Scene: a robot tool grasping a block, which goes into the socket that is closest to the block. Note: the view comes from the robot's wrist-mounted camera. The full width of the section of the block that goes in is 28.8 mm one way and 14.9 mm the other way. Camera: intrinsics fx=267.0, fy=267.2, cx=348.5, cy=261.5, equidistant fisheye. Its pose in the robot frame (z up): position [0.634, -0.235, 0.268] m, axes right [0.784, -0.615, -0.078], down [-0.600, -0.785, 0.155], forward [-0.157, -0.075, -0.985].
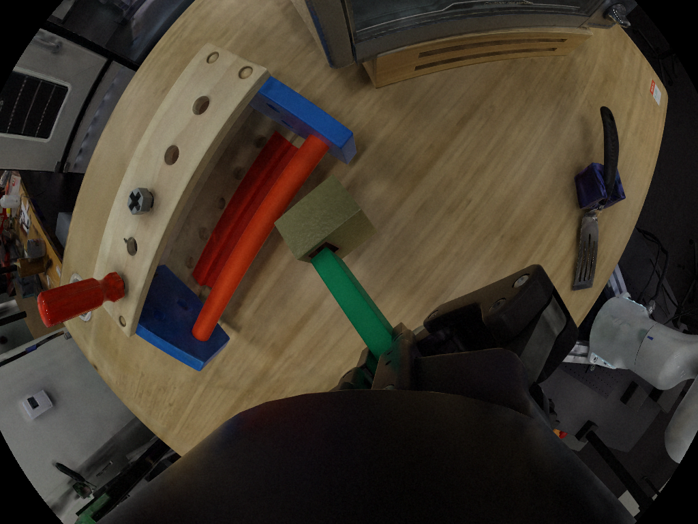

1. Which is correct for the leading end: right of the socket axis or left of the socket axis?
left
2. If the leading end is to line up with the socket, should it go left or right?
right
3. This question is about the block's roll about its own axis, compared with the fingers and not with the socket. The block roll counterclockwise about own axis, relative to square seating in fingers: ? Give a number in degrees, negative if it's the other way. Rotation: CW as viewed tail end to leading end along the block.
-1
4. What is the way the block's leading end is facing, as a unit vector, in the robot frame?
[-0.07, 0.85, -0.52]
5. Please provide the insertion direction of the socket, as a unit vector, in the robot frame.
[0.00, 0.95, -0.31]
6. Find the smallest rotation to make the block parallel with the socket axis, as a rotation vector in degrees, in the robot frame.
[13, -1, -4]
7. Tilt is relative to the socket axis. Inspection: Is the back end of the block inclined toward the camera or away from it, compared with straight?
The back end is inclined 14° toward the camera.
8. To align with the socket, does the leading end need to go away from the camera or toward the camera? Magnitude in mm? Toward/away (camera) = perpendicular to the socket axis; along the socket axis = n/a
Hard to tell from this view: probably between 8.0 mm toward and 2.0 mm away. I'd look again from closer, or from another side.
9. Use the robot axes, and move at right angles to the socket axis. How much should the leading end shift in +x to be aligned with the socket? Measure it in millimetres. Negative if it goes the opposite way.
2.7
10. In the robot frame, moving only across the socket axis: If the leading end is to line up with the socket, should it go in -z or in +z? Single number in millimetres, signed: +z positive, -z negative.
4.2
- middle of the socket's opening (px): (324,252)
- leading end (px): (326,260)
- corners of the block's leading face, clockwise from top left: (309,260), (326,246), (342,259), (327,272)
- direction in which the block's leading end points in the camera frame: [-0.53, -0.71, 0.46]
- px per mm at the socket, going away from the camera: 0.4
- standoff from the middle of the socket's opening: 4.2 mm
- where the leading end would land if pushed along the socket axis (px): (323,255)
